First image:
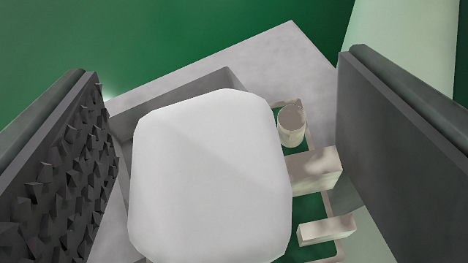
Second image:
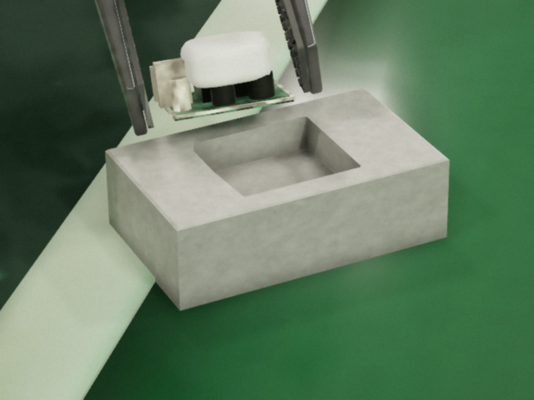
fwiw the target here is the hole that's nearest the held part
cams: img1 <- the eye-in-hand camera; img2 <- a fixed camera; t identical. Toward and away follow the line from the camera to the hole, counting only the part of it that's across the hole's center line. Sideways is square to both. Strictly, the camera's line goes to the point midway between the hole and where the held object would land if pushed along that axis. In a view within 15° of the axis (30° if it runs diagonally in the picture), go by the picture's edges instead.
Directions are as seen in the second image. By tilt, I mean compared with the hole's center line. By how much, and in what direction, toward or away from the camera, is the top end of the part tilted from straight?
16° away from the camera

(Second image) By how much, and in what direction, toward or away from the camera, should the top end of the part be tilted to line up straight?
16° toward the camera

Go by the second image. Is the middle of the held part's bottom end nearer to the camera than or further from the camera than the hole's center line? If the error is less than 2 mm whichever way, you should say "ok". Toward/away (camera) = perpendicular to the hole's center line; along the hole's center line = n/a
further

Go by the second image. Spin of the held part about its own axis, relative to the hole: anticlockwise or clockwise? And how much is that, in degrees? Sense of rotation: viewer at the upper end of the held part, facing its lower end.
clockwise, 14 deg

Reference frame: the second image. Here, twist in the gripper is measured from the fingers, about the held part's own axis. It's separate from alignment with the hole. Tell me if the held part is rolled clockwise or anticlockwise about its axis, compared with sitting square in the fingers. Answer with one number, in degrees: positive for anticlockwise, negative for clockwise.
6

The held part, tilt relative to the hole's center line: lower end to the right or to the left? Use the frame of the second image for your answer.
right

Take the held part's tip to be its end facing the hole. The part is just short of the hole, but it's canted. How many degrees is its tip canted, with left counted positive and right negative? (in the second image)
-6°

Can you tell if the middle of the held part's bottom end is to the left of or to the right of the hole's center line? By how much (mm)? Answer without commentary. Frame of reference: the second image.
left, 16.6 mm

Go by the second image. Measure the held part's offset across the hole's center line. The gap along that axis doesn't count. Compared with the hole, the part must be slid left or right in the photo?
Right
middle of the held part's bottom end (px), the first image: x=234, y=192
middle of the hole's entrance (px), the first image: x=187, y=135
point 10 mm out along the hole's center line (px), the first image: x=176, y=112
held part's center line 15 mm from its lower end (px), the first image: x=227, y=175
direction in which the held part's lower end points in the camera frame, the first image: [0.10, 0.36, 0.93]
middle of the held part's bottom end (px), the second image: x=223, y=102
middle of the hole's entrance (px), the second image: x=273, y=155
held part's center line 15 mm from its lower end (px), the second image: x=217, y=58
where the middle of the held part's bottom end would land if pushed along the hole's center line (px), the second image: x=223, y=122
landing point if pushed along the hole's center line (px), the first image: x=241, y=208
